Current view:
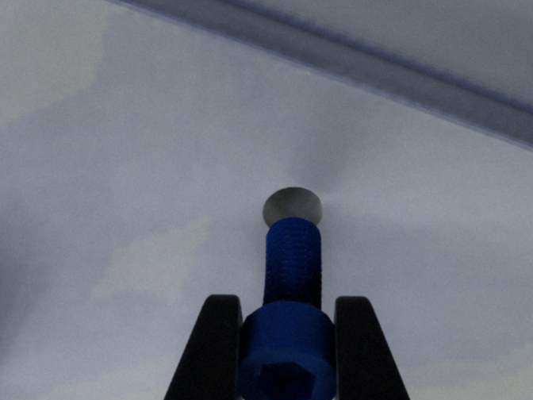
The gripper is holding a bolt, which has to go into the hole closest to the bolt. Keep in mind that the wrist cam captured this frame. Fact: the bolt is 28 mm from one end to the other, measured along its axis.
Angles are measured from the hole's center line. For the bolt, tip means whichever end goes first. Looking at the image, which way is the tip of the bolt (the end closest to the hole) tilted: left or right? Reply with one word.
right
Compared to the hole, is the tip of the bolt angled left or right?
Right.
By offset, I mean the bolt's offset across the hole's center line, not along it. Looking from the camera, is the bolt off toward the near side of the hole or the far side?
Near side
